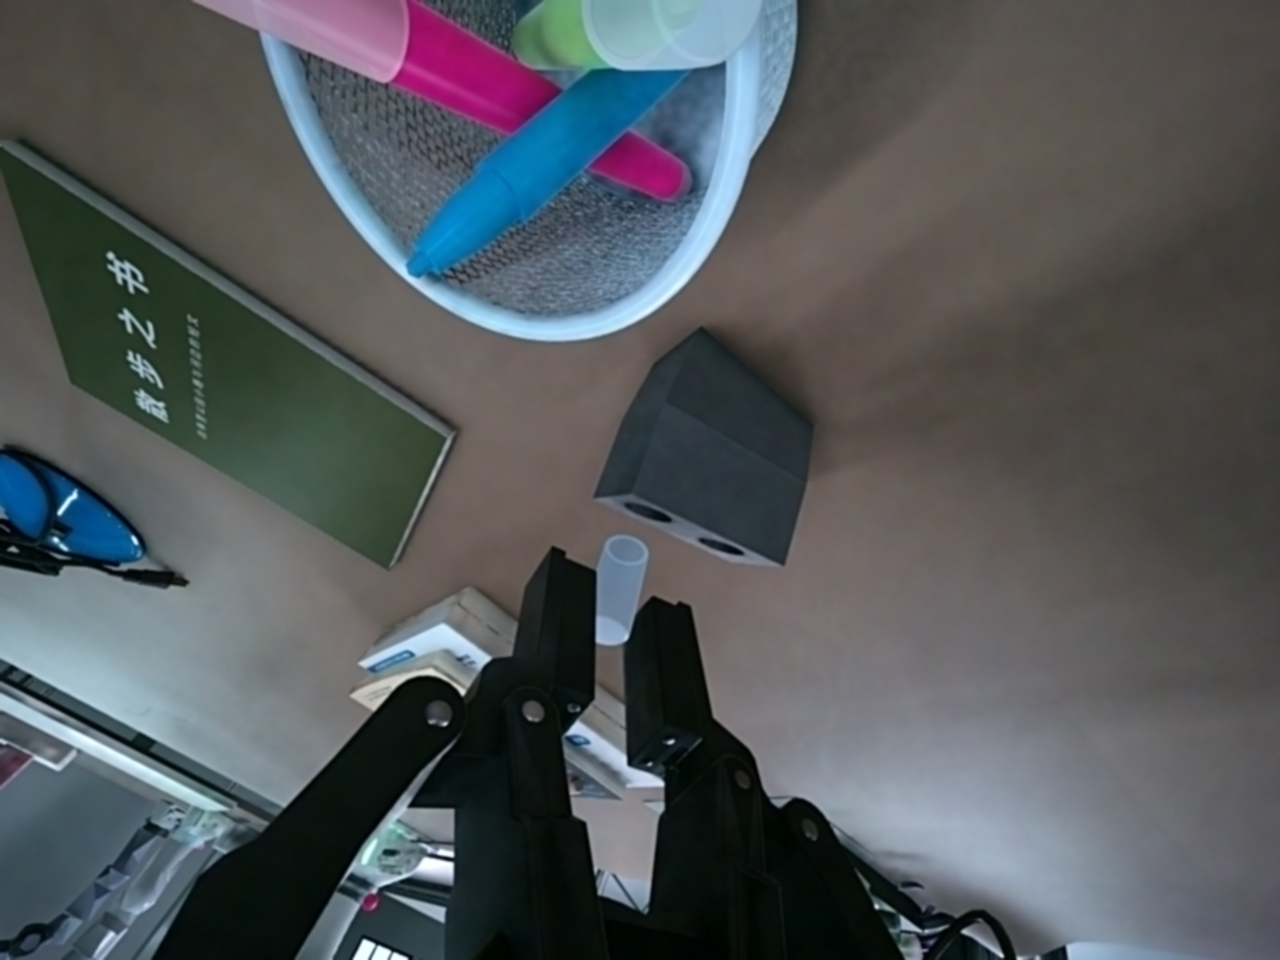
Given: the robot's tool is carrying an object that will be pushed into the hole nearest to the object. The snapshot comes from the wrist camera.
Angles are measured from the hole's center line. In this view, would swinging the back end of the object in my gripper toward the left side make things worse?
No
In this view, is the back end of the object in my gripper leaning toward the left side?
No
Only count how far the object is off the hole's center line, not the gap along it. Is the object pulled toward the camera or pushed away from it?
pushed
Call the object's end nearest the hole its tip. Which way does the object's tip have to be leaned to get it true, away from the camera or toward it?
Toward
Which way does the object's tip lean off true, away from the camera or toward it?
Away
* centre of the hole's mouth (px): (648,512)
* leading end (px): (626,550)
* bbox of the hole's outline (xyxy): [624, 502, 672, 522]
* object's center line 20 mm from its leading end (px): (613,597)
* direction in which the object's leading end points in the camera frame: [0.19, -0.66, 0.73]
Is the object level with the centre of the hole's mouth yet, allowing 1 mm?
no
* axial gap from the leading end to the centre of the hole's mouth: 13.7 mm
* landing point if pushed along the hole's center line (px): (639,513)
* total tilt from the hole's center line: 32 degrees
